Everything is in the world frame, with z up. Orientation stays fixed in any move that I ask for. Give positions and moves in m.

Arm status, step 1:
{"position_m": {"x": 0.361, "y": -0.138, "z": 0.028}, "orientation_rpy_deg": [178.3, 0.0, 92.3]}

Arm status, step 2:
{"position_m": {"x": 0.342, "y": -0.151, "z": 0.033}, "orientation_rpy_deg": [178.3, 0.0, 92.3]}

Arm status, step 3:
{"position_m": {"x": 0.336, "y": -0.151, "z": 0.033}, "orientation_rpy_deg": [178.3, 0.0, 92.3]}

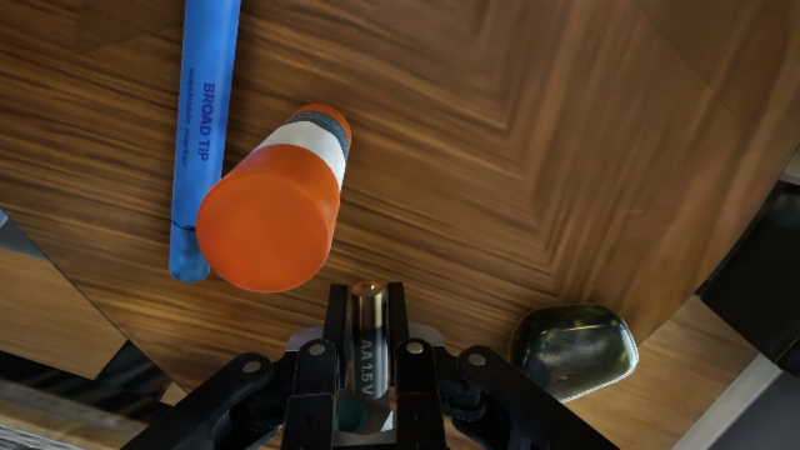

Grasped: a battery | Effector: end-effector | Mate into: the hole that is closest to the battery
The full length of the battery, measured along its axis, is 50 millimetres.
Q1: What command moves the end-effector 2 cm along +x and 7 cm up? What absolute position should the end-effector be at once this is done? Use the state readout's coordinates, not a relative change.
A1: {"x": 0.356, "y": -0.151, "z": 0.103}
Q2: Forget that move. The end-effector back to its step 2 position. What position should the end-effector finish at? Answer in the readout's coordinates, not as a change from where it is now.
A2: {"x": 0.342, "y": -0.151, "z": 0.033}
